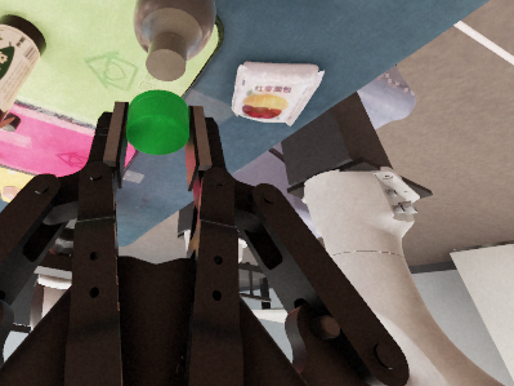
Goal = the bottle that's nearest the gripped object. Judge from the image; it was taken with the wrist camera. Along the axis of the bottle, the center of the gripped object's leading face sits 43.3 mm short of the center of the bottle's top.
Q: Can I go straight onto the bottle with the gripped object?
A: No. Tilt the gripped object's rear end 6° left and 4° away from the camera, pivoting on its leading end. Move the gripped object 7 mm away from the camera. Then slide it straight on.
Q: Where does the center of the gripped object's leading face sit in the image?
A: x=158, y=111
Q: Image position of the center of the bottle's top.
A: x=165, y=66
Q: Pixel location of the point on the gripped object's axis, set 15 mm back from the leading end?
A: x=157, y=134
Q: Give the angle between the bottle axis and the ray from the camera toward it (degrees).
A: 40°
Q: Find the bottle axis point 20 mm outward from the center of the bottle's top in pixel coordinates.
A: x=161, y=88
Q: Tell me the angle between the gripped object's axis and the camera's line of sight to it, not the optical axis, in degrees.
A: 46°
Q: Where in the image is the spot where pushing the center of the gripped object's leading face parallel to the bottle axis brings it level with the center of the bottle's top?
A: x=167, y=58
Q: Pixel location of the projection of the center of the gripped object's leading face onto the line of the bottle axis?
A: x=156, y=119
